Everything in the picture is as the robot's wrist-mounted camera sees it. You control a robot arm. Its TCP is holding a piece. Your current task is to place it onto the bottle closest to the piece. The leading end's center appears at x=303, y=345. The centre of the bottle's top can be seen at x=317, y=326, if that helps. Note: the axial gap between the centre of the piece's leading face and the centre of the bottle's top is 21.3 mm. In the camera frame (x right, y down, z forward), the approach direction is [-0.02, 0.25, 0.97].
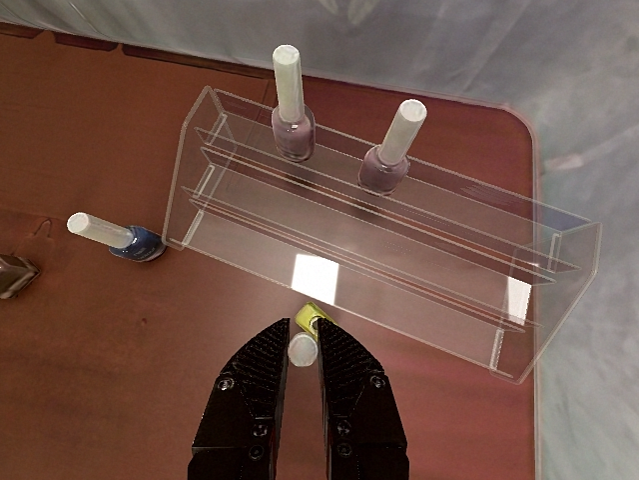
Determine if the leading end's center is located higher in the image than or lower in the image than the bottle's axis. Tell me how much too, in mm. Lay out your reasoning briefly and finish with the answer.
Leading end at x=303, y=345, bottle at x=317, y=326
Gap along the axis ≈ 21.3 mm
Pushed straight on, it lands at x=304, y=341
Its miss has a component of 15.0 px toward the bottom of the picture
Scale that way ≈ 1.51 px/mm
Offset = 15.0 / 1.51 = 9.9 mm
=> 9.9 mm lower
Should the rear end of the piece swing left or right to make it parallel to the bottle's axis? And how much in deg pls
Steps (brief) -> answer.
Leading end at x=303, y=345
30 mm back along its center line: x=302, y=350
If it were straight, that would be at x=301, y=353
The difference has a component of 1.4 px right
At about 1.96 px/mm, that's 1.4 / 1.96 = 0.7 mm
Its rear end leans asin(0.7 / 30) = 1° that way, so its leading end points left
=> 1 deg left
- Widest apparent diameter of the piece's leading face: 28 px
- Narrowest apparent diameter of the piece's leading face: 26 px
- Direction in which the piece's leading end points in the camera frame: [-0.04, 0.30, 0.95]
